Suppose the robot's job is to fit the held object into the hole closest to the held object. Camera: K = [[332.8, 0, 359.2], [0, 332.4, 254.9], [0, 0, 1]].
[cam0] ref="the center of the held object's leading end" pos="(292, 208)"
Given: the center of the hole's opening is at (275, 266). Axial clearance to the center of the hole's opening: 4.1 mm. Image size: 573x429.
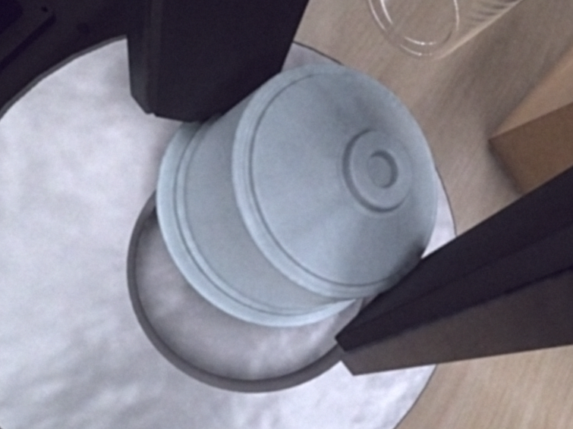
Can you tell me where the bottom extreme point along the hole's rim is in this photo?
(275, 391)

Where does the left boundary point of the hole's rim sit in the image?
(126, 267)

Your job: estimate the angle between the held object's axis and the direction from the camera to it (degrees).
23

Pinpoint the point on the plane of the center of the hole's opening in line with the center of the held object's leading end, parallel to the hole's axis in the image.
(288, 211)

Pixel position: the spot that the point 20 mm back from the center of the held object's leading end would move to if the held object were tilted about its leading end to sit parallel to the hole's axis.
(319, 192)

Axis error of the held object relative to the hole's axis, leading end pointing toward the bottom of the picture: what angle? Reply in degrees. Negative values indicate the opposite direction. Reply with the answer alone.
1

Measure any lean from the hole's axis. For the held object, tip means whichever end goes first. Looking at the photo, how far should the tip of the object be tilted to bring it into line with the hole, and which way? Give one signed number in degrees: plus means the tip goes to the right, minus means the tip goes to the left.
7°

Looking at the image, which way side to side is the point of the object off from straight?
Left

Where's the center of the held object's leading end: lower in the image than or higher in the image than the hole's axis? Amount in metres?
0.0136 m higher

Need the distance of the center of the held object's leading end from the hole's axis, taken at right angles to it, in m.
0.0139

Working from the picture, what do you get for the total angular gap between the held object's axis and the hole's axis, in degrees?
7
